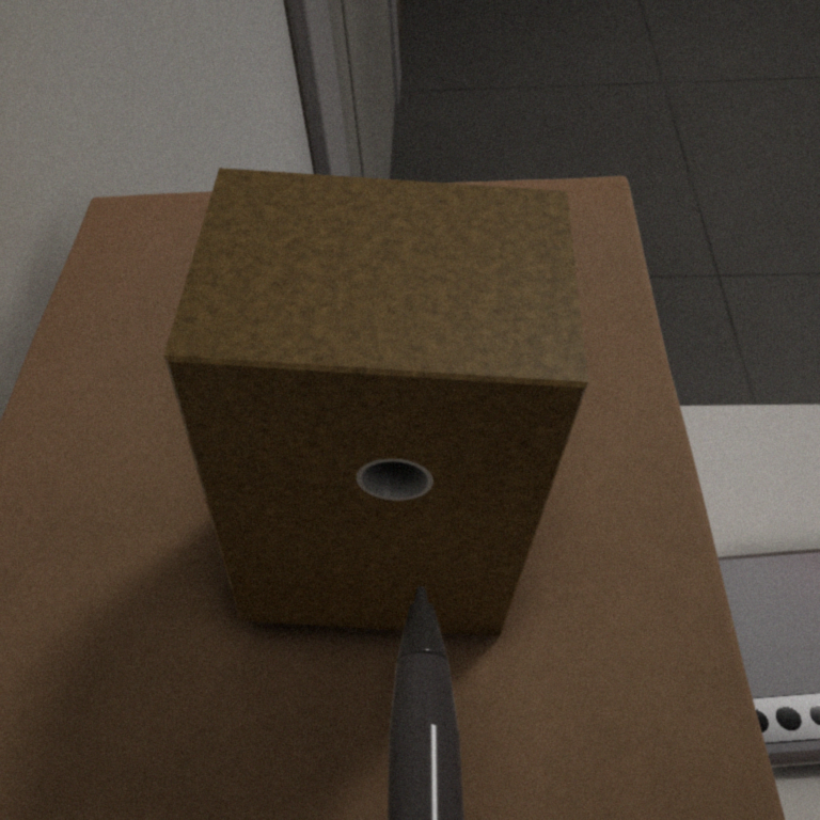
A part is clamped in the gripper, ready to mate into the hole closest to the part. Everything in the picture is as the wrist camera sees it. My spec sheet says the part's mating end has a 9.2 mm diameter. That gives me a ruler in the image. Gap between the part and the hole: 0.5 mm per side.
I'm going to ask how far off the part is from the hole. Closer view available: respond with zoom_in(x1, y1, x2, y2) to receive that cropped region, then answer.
zoom_in(190, 310, 700, 820)
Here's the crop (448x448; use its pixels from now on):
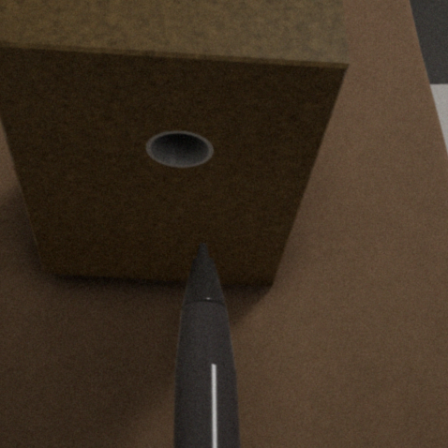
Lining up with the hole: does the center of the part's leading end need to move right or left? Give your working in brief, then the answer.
Leading end at (202, 242), hole at (179, 149)
Gap along the axis ≈ 16.1 mm
Pushed straight in, it lands at (205, 160)
Its miss has a component of 26.6 px right
Scale that way ≈ 5.62 px/mm
Offset = 26.6 / 5.62 = 4.7 mm
Answer: left
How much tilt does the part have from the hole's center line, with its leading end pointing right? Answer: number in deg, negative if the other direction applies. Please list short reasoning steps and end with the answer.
Leading end at (202, 242)
30 mm back along its center line: (206, 434)
If it were straight, that would be at (195, 438)
The difference has a component of 11.2 px right
At about 7.15 px/mm, that's 11.2 / 7.15 = 1.6 mm
Its back end leans asin(1.6 / 30) = 3° that way, so its leading end points left
Answer: -3
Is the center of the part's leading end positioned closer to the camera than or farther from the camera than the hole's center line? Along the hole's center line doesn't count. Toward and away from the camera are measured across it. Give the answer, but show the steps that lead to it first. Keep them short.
Leading end at (202, 242), hole at (179, 149)
Gap along the axis ≈ 16.1 mm
Pushed straight in, it lands at (205, 160)
Its miss has a component of 8.9 px farther from the camera
Scale that way ≈ 3.0 px/mm
Offset = 8.9 / 3.0 = 3.0 mm
Answer: farther
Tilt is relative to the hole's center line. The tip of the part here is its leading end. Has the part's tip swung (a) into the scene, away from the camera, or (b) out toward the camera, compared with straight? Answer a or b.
a
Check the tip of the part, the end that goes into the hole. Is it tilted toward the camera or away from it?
Away from it
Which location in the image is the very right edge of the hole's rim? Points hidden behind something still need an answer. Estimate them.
(209, 151)
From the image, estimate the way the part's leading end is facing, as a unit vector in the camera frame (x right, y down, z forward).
[-0.01, -0.74, 0.67]
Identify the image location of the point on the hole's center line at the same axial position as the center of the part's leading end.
(174, 233)
